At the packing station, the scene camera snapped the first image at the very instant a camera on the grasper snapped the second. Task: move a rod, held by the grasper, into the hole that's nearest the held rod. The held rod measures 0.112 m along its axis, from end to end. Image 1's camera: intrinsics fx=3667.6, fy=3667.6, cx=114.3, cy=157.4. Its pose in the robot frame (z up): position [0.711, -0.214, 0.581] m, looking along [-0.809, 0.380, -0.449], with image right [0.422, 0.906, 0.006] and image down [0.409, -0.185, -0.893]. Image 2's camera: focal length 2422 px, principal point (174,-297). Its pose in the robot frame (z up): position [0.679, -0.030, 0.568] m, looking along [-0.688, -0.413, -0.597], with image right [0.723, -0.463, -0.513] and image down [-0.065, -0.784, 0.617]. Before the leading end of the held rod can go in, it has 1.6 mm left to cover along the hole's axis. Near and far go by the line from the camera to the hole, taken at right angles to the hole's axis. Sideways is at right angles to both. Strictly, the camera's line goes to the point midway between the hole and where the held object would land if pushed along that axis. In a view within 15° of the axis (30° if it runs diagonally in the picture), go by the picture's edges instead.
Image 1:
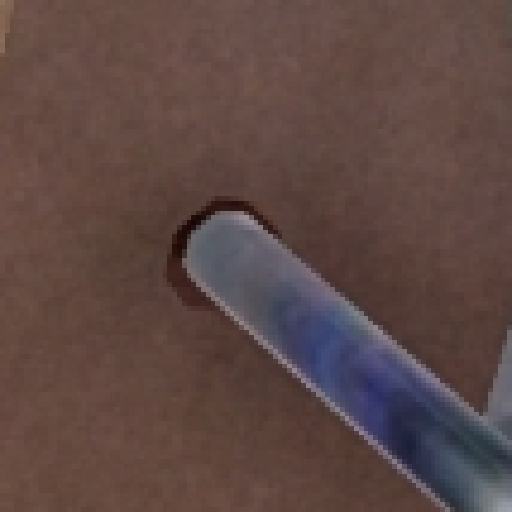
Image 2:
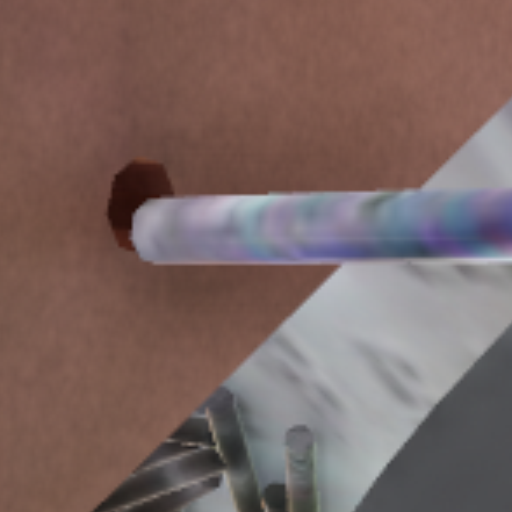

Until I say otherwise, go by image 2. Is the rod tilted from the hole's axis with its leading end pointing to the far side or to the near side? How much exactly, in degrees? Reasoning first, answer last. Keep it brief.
If it were straight, the rod would be seen about 46° from end-on
It's seen about 45° from end-on
Its rear end leans 46 - 45 = 1° to the near side, so its leading end points to the far side
=> Far side, 1°

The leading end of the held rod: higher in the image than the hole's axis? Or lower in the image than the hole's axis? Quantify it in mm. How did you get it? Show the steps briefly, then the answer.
Leading end at (153,231), hole at (141,205)
Gap along the axis ≈ 1.6 mm
Pushed straight in, it lands at (137,229)
Its miss has a component of 24.3 px toward the bottom of the picture
Scale that way ≈ 13.82 px/mm
Offset = 24.3 / 13.82 = 1.8 mm
=> Lower, 1.8 mm

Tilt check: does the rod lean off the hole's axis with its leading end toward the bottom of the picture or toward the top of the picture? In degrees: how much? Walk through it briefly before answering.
Leading end at (153,231)
30 mm back along its center line: (478,225)
If it were straight, that would be at (485,270)
The difference has a component of 44.3 px toward the top of the picture
At about 15.75 px/mm, that's 44.3 / 15.75 = 2.8 mm
Its rear end leans asin(2.8 / 30) = 5° that way, so its leading end points toward the bottom of the picture
=> Down, 5°
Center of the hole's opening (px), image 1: (223,254)
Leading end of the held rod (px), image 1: (220,248)
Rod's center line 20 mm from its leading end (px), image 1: (423,428)
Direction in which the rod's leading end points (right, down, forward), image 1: [-0.50, -0.44, 0.75]
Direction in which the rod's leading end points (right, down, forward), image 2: [-0.71, 0.16, 0.69]
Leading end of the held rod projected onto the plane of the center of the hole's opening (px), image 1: (206,235)
